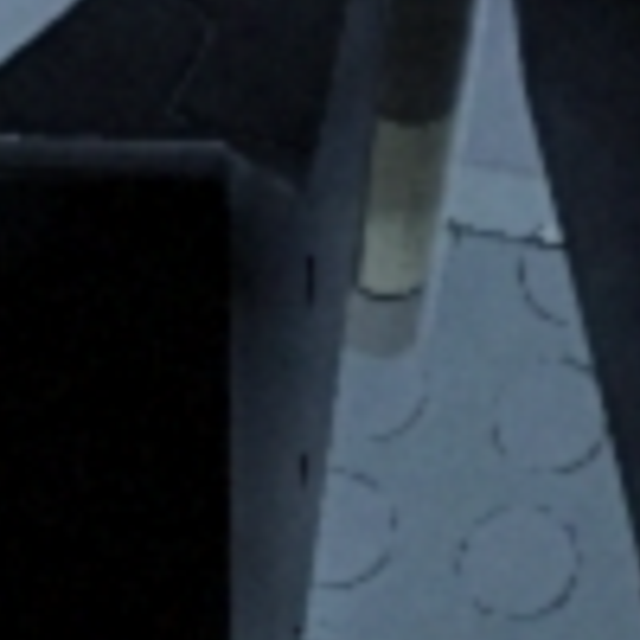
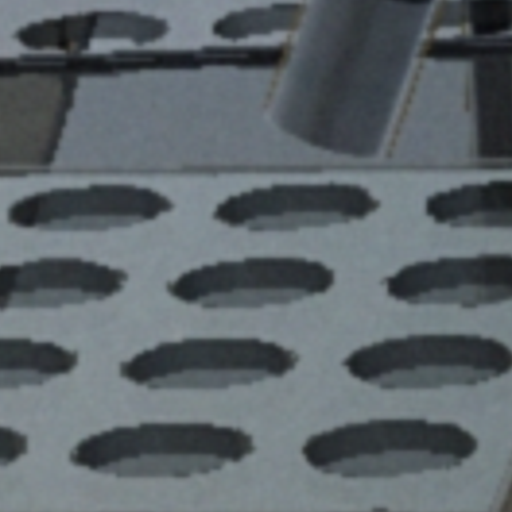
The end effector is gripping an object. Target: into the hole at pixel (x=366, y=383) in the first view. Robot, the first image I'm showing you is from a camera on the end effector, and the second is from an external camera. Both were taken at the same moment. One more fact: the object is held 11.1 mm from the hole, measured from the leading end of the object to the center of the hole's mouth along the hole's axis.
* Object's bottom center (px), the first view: (380, 318)
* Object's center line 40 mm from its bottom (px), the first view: (410, 86)
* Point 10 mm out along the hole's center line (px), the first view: (367, 378)
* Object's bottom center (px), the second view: (326, 133)
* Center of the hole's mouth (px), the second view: (254, 284)
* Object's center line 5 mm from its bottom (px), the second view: (349, 69)
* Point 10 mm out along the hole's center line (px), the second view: (245, 149)
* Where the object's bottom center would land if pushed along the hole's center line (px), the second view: (335, 283)
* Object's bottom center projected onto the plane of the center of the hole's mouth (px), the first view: (378, 327)
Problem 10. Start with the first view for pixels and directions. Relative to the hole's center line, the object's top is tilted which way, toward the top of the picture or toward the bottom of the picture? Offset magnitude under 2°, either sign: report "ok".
Up
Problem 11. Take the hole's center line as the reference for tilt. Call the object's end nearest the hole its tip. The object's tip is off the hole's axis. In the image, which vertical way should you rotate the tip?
Up
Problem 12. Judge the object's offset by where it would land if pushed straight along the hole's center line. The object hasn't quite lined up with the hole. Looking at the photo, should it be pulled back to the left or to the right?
It should be pulled back to the left.
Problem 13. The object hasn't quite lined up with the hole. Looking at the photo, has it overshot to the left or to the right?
It has overshot to the right.
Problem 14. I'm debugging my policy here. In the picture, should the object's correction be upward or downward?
Downward
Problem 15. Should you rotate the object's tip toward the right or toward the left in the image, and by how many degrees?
Toward the right, 3°
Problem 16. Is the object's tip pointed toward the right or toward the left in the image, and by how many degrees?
Toward the left, 3°
